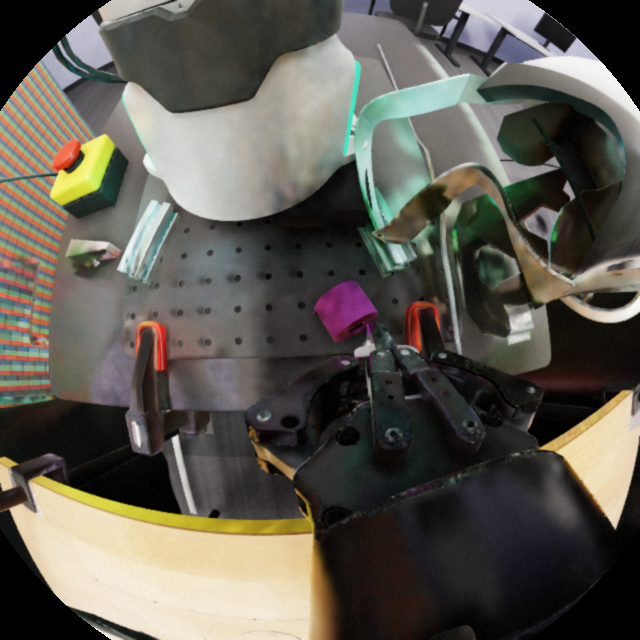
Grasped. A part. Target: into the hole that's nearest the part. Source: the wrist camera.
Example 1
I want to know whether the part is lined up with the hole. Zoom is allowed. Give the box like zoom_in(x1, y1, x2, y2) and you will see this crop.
zoom_in(310, 280, 410, 380)
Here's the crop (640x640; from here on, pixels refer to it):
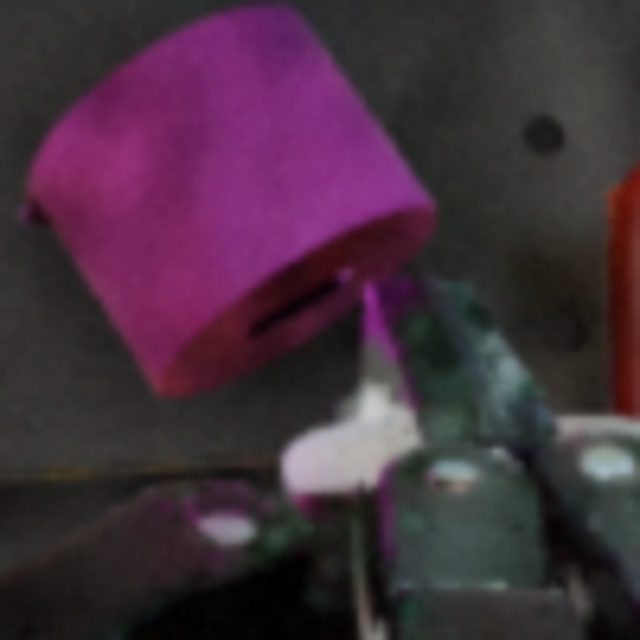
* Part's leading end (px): (354, 390)
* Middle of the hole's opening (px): (299, 304)
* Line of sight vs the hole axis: 77°
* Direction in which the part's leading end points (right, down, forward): [-0.49, -0.81, 0.32]
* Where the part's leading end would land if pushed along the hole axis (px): (301, 309)

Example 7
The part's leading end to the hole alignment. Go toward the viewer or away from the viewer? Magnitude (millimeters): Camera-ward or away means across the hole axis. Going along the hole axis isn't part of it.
Hard to tell from this view: somewhere between 8 mm toward and 5 mm away. A closer look or another angle would help.

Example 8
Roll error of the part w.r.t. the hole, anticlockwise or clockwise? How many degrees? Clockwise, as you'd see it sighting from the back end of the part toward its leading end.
Unclear from this view: probably between 11° clockwise and 17° anticlockwise. I'd look again from closer, or from another side.

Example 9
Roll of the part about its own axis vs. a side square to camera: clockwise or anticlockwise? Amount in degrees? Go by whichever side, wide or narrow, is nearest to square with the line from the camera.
Unclear from this view: probably between 39° clockwise and 11° clockwise. I'd look again from closer, or from another side.
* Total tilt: 1°
